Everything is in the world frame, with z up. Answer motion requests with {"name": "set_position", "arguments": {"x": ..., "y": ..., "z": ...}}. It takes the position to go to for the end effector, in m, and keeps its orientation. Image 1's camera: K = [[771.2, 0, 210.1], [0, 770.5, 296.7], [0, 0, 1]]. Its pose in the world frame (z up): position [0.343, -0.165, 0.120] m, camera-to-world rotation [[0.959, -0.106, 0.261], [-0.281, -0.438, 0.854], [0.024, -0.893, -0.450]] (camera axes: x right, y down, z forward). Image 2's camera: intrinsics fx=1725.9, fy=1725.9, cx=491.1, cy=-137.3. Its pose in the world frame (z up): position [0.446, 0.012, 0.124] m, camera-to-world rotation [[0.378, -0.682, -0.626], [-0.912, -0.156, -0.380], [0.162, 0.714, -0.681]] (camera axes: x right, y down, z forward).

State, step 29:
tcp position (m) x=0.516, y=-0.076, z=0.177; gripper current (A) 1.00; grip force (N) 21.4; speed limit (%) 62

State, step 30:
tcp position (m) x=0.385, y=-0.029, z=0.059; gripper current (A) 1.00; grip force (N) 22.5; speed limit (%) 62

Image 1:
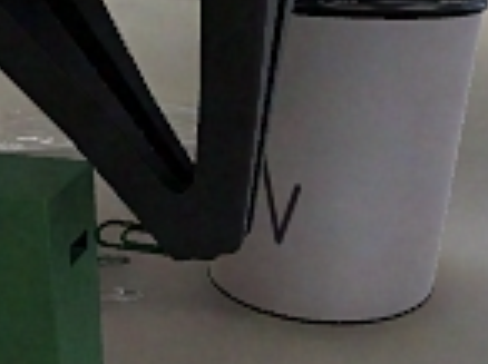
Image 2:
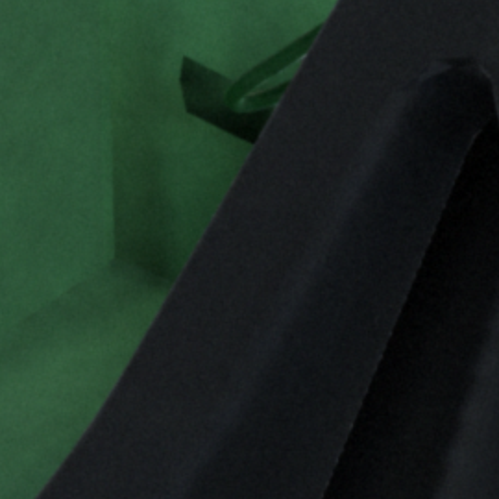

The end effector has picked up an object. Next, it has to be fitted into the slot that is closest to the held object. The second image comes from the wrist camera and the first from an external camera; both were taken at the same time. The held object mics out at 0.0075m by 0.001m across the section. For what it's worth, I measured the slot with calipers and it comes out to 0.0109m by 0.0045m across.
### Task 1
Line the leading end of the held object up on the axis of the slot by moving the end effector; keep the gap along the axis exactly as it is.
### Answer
{"name": "set_position", "arguments": {"x": 0.384, "y": -0.032, "z": 0.056}}

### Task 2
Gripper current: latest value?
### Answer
1.00 A
